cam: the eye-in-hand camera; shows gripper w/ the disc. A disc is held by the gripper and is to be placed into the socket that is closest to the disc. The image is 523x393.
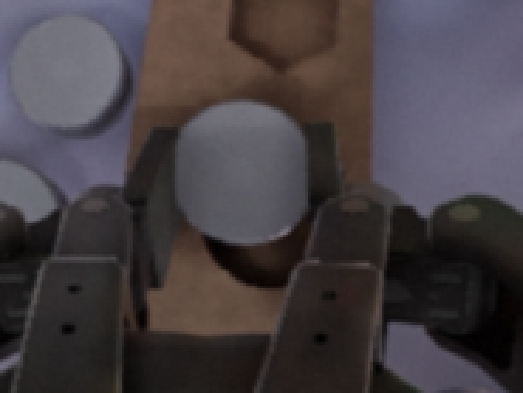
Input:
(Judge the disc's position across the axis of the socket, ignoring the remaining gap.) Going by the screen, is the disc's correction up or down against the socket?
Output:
The correction is down on the screen.
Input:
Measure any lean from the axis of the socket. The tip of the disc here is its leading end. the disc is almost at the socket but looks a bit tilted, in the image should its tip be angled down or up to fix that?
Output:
its tip should be angled down.
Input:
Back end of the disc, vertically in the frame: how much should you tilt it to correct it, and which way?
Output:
4°, up
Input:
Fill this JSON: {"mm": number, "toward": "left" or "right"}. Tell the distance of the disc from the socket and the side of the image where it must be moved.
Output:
{"mm": 5.3, "toward": "right"}
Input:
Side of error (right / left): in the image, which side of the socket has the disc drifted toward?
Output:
Left
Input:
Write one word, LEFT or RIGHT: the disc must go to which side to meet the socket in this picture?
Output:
RIGHT
